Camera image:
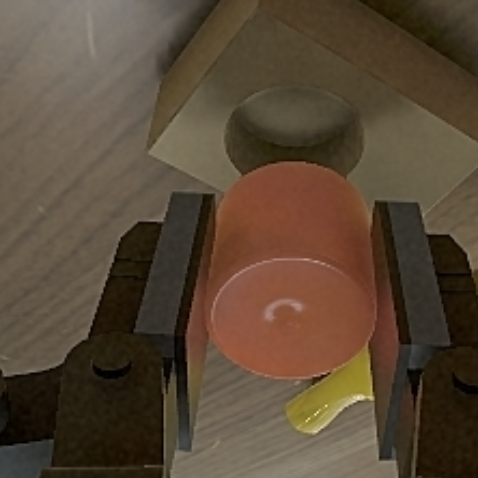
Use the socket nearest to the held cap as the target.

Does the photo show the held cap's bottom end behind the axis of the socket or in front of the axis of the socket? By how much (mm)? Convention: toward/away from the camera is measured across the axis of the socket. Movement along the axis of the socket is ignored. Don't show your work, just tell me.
2 mm in front
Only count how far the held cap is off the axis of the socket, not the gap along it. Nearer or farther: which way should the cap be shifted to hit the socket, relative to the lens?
Farther
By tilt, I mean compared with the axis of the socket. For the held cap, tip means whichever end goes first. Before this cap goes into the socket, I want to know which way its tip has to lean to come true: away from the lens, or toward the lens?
Toward the lens
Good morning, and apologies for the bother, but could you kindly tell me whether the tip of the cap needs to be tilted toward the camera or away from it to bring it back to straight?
Toward
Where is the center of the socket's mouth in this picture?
x=294, y=141
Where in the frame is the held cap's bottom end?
x=293, y=228
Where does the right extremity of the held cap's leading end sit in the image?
x=370, y=230
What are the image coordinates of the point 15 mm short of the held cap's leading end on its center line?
x=291, y=281
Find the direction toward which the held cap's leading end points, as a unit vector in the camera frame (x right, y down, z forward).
[0.07, -0.52, 0.85]
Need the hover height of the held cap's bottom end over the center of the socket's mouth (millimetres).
26
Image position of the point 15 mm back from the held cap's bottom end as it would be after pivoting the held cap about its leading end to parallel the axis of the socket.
x=291, y=294
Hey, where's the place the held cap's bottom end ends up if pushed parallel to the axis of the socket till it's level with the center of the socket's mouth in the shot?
x=295, y=134
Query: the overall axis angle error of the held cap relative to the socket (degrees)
11
